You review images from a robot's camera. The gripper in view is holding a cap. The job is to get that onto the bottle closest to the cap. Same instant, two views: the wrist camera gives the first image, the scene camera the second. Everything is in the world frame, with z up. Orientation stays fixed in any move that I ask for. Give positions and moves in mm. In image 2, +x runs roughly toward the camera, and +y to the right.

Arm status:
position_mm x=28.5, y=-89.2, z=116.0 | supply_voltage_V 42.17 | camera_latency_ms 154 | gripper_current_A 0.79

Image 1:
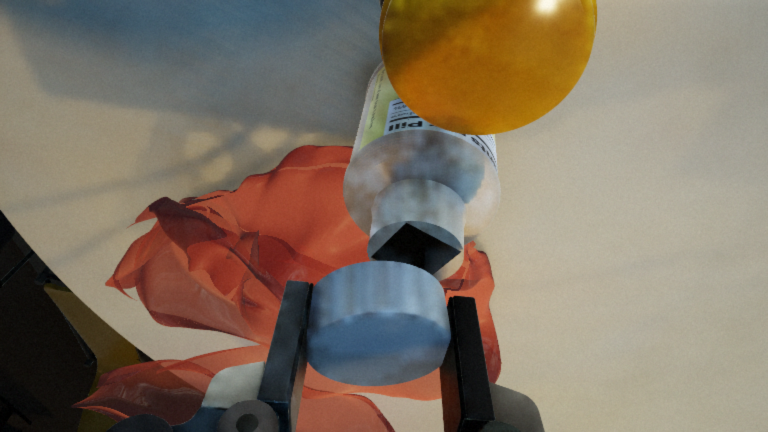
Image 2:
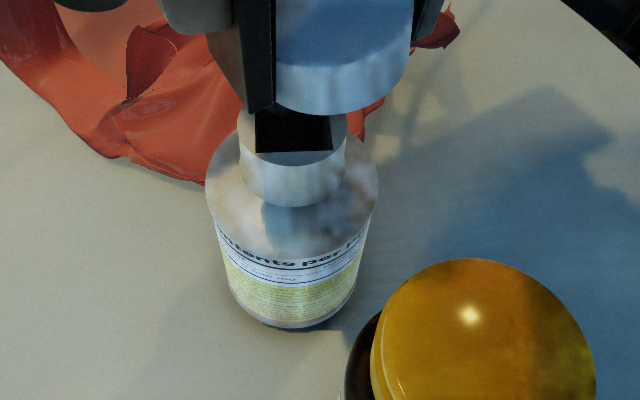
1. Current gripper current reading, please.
0.79 A
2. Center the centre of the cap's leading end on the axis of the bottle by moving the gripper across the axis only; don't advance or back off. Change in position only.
x=4.0, y=-9.1, z=0.0
